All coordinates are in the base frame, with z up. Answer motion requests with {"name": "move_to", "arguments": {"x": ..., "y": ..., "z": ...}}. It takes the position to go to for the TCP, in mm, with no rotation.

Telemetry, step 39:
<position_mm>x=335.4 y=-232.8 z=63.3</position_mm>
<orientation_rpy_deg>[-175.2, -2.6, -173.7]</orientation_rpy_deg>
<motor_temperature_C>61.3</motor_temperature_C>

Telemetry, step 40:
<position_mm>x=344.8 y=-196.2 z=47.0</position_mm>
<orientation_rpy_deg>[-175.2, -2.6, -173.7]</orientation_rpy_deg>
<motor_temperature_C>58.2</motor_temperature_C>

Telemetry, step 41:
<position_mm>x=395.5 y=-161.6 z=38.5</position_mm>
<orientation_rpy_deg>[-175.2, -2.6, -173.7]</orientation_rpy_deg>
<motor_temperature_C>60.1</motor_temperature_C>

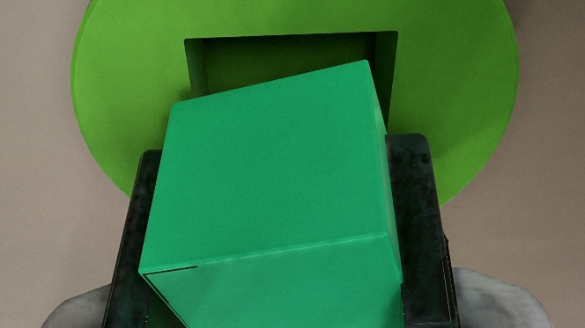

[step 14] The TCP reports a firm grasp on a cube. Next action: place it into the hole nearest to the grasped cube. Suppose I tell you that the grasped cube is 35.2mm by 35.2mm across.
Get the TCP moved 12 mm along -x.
{"name": "move_to", "arguments": {"x": 383.5, "y": -161.6, "z": 38.5}}

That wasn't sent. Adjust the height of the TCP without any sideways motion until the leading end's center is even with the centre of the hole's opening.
{"name": "move_to", "arguments": {"x": 395.5, "y": -161.6, "z": 35.4}}

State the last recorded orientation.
[-175.2, -2.6, -173.7]
